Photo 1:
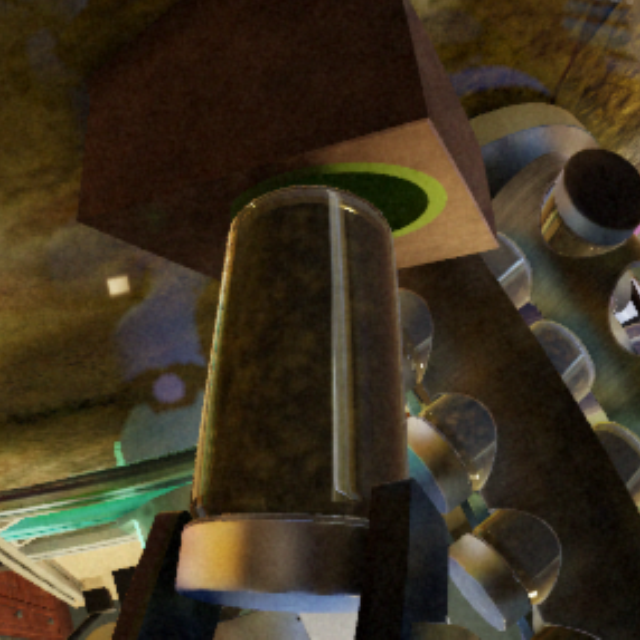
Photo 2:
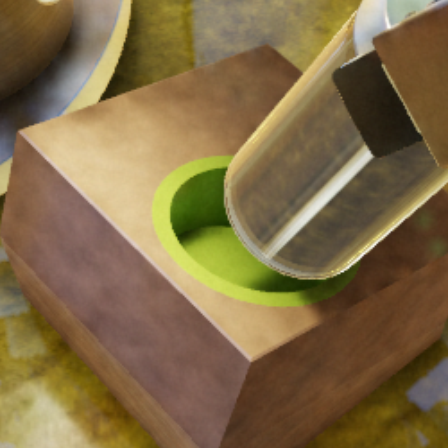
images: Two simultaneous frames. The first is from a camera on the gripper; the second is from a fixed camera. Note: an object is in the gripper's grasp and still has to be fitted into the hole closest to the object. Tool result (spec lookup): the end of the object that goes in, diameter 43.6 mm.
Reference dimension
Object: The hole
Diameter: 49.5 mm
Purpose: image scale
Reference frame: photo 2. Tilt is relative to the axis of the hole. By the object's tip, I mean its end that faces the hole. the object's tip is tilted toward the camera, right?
no
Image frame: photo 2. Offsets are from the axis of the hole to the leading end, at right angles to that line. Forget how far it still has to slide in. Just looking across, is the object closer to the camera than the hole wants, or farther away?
farther away
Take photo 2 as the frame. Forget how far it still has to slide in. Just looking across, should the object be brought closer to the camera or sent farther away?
closer
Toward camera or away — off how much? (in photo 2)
3.2 mm away from the camera.
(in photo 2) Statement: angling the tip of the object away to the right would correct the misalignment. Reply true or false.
true
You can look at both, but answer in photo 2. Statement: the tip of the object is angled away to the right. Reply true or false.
false
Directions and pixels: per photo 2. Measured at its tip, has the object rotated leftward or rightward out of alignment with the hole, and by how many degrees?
Leftward, 14°
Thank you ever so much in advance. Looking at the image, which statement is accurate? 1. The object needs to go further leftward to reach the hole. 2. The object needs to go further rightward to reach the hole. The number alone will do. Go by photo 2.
1
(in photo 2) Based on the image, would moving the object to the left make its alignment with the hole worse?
No
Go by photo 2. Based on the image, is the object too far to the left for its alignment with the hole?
No
